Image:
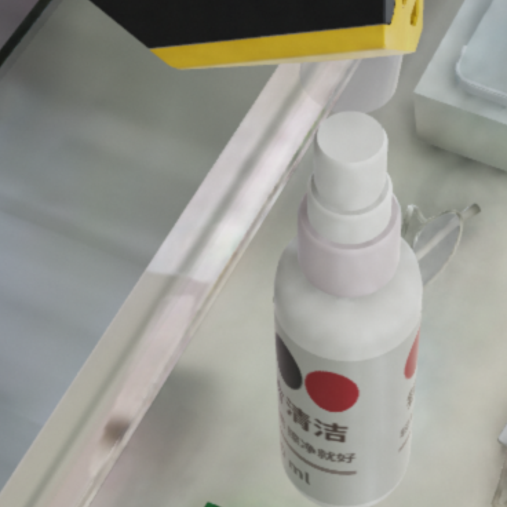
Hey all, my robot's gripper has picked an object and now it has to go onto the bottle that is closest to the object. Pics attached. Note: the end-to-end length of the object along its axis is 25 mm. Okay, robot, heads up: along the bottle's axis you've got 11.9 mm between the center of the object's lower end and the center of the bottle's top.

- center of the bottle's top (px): x=350, y=136
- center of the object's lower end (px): x=348, y=75
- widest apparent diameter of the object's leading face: 98 px
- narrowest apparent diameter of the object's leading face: 75 px
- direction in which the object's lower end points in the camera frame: [-0.05, 0.56, 0.83]
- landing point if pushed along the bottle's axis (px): x=347, y=122
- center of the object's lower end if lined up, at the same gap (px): x=352, y=89
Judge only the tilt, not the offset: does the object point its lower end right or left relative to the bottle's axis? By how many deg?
left, 6°
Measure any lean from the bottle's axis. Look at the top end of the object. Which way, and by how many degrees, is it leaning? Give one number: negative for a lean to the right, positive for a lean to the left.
-6°
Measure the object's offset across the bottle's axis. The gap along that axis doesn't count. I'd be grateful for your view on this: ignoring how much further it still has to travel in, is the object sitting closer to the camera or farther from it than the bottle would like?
farther
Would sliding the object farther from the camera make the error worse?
Yes
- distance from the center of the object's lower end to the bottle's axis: 3.1 mm
